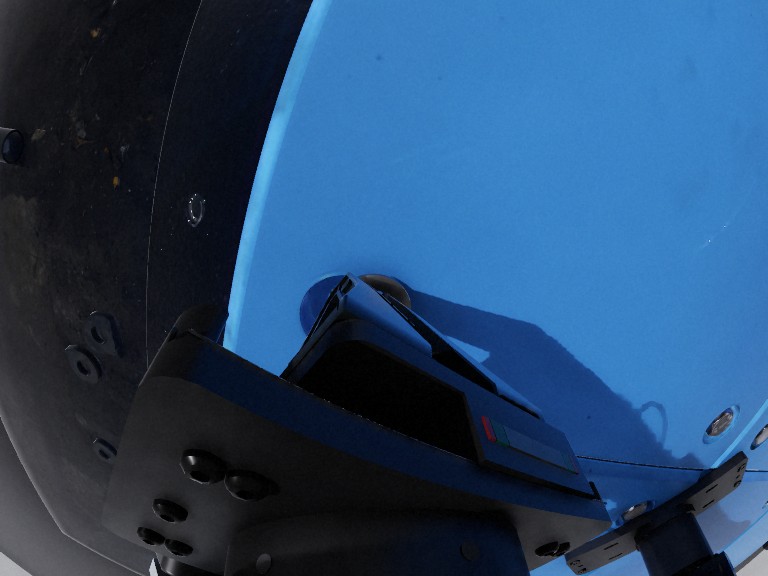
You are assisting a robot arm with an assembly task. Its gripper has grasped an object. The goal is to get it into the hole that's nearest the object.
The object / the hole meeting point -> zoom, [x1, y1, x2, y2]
[220, 110, 530, 420]
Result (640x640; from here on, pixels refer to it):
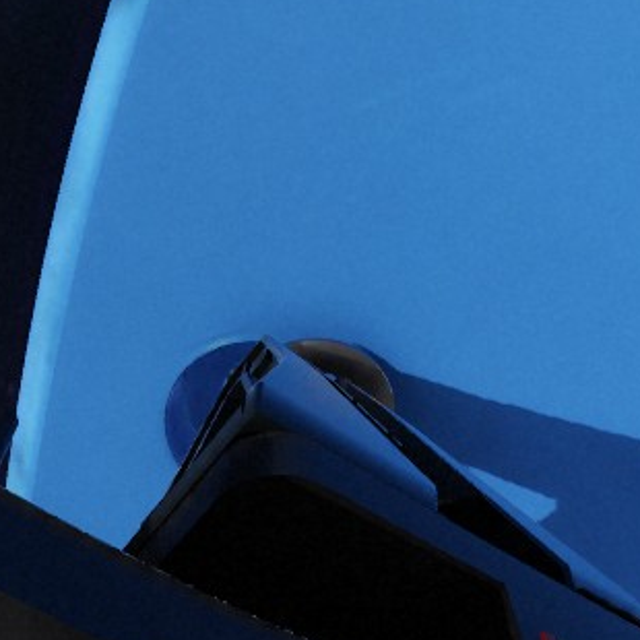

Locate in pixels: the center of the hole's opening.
(260, 432)

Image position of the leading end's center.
(316, 409)

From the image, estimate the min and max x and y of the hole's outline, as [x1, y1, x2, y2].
[165, 343, 358, 512]

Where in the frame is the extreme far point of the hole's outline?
(246, 510)

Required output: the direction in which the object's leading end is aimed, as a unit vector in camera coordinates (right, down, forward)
[-0.01, -0.38, 0.92]

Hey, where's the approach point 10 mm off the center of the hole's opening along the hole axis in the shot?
(254, 458)

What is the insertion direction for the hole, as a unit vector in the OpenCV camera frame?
[0.04, -0.42, 0.91]

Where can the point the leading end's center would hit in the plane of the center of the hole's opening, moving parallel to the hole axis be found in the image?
(318, 400)

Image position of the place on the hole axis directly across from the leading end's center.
(258, 441)

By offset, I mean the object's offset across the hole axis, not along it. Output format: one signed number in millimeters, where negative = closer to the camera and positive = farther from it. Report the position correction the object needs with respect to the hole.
9.9

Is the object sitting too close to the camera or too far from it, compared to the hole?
Too close

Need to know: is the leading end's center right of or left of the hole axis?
right

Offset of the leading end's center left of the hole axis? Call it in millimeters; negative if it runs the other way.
-10.0

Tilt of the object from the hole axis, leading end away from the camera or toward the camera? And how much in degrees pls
away, 3 degrees

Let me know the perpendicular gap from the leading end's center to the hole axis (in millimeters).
14.1 mm
